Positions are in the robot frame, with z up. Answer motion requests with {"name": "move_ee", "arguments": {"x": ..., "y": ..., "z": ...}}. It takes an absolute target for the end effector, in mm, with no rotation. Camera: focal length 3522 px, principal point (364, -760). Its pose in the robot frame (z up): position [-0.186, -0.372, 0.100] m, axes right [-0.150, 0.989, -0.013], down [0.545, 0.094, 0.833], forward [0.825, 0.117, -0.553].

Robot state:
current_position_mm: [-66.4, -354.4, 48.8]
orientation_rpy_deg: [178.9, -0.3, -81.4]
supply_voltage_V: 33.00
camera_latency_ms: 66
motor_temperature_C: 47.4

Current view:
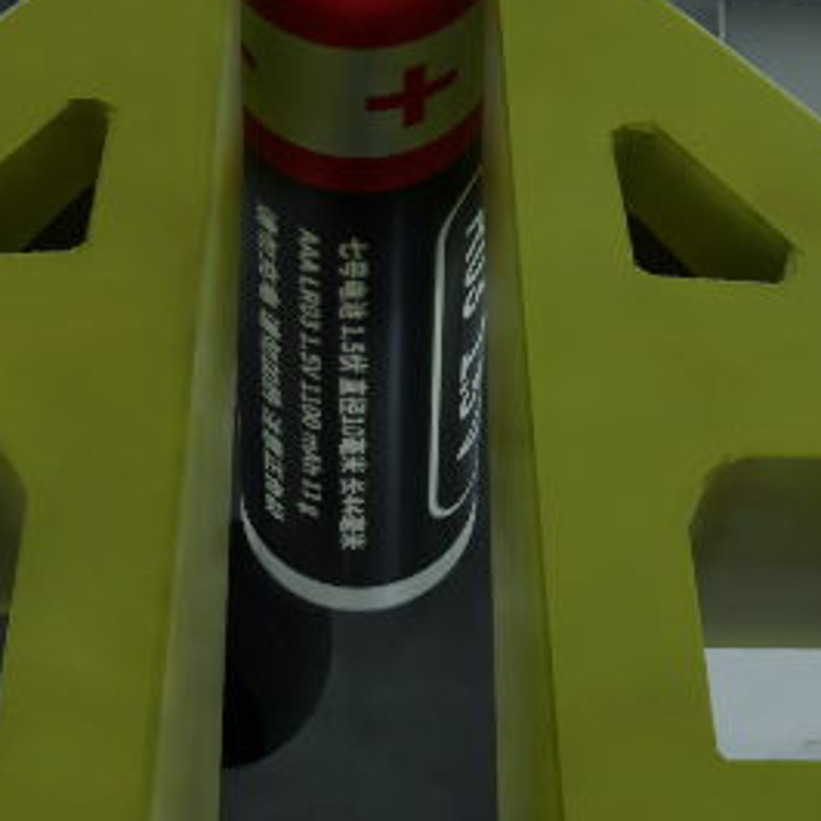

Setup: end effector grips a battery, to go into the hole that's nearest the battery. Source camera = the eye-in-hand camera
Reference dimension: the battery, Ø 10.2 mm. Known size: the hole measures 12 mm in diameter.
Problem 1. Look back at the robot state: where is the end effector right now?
[-66.4, -354.4, 48.8]

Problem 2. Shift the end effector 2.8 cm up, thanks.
{"name": "move_ee", "arguments": {"x": -66.4, "y": -354.4, "z": 76.8}}
